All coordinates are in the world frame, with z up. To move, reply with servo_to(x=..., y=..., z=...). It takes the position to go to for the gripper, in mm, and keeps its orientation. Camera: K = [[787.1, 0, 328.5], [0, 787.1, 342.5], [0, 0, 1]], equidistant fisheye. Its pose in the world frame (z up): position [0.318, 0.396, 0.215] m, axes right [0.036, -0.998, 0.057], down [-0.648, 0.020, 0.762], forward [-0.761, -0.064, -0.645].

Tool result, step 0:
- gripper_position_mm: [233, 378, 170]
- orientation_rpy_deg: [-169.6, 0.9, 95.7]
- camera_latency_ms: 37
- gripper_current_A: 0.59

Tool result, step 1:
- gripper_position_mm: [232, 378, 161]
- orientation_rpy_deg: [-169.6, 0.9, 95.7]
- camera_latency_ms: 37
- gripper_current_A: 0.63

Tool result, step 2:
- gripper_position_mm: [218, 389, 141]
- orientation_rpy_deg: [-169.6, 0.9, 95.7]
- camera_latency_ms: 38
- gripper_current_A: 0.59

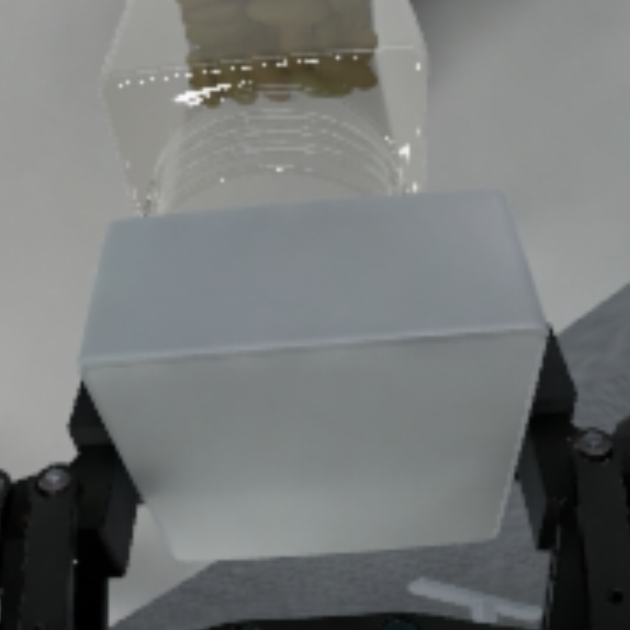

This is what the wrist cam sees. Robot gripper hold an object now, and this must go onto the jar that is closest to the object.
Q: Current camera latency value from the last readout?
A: 38 ms
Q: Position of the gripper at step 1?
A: [232, 378, 161]
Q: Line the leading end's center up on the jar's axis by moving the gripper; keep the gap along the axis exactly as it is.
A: servo_to(x=223, y=396, z=141)
